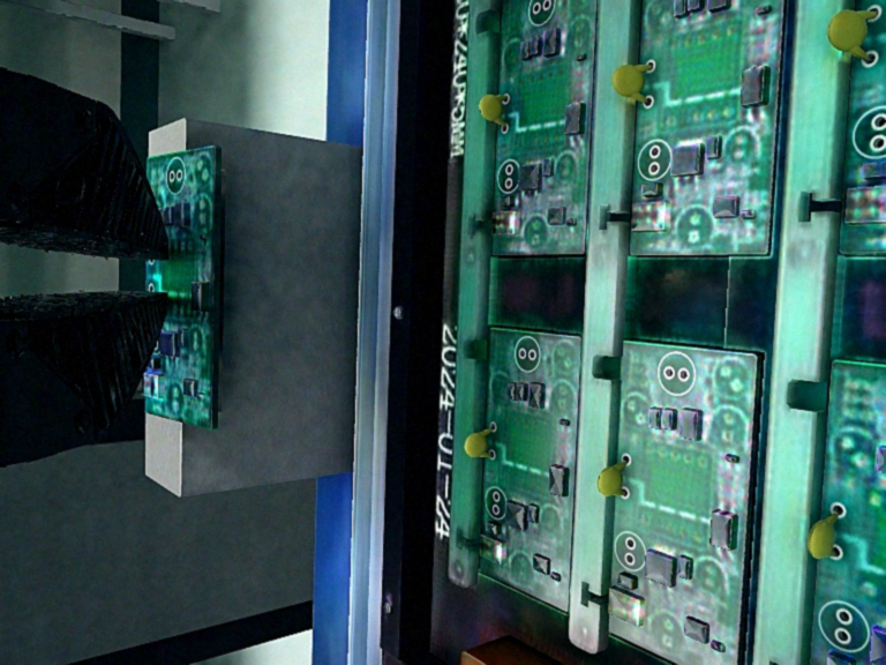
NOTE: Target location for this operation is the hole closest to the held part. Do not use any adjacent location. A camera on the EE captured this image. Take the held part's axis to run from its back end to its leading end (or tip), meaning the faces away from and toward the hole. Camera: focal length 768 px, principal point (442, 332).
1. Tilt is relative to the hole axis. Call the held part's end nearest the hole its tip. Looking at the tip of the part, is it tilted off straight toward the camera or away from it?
Toward
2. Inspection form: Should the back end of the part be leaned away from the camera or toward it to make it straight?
The back end should be leaned 10° toward the camera.
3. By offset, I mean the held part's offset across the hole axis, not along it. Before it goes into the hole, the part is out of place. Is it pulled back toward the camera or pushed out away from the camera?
Pulled back
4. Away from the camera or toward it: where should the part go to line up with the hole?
Away from it
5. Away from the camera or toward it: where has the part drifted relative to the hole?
Toward it
